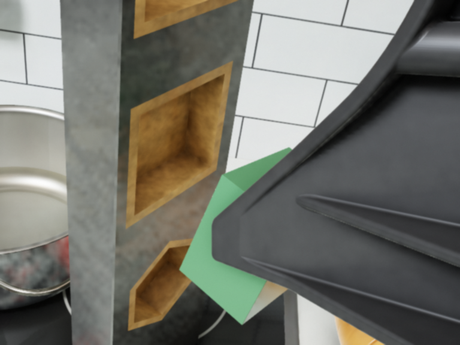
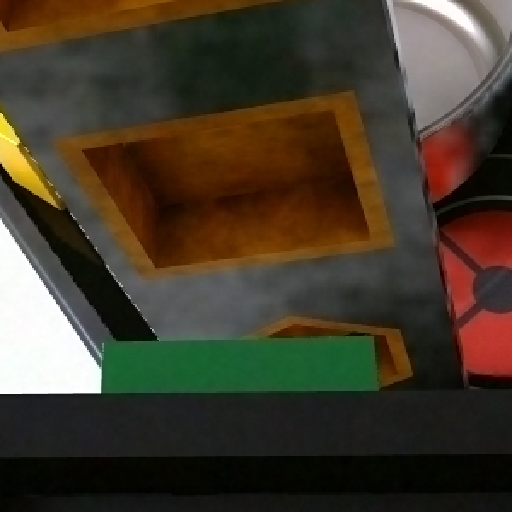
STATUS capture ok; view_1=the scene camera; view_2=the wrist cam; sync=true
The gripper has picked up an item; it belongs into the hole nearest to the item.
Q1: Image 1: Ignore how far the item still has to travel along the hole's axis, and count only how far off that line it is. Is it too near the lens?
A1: No
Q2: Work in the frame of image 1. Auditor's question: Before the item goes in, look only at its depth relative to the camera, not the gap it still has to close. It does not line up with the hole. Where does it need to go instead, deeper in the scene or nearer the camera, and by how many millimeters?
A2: Nearer the camera, 4.9 mm
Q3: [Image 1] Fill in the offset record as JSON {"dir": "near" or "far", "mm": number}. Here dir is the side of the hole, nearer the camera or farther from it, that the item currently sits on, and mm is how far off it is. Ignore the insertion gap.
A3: {"dir": "far", "mm": 4.9}
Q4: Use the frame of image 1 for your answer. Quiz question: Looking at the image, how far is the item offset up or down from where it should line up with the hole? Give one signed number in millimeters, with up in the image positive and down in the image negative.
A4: -7.9 mm
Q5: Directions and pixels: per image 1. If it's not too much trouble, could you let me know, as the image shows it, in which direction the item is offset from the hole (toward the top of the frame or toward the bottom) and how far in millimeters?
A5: Toward the bottom of the frame, 7.9 mm
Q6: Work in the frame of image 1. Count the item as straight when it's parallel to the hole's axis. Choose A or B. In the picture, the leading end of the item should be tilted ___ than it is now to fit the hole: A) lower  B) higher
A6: A
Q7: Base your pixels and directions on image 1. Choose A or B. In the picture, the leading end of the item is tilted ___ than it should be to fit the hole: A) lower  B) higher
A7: B
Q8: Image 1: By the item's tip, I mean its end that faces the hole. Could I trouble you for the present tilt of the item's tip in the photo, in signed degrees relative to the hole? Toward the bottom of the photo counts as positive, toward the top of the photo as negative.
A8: -6.3°
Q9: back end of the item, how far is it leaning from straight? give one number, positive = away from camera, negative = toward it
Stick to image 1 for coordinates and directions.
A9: +4.0°
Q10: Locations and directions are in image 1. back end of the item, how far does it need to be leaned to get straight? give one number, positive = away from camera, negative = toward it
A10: -4.0°
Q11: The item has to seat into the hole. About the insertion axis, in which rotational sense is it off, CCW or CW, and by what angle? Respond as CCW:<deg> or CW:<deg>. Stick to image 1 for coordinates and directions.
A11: CW:12.5
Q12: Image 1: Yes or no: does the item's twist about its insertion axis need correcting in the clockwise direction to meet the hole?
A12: No
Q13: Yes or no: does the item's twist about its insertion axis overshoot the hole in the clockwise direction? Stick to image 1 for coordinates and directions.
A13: Yes
